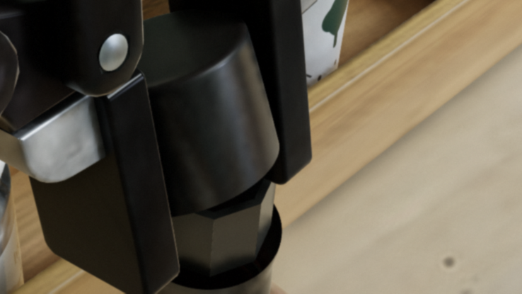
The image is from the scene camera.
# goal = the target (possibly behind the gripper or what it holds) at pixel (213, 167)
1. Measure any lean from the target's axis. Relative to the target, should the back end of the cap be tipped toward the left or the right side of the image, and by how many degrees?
Toward the right side, 19.8 degrees
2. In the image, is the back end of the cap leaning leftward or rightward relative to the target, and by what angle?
Leftward, 19.8°
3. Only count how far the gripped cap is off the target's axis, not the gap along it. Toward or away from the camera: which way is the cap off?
Toward the camera
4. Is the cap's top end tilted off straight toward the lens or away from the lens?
Away from the lens, 20.1 degrees.
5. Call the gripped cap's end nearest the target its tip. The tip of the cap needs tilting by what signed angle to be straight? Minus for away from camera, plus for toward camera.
-20.1°
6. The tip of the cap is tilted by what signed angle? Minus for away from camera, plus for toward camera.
+20.1°
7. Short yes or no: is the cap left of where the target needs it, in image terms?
Yes
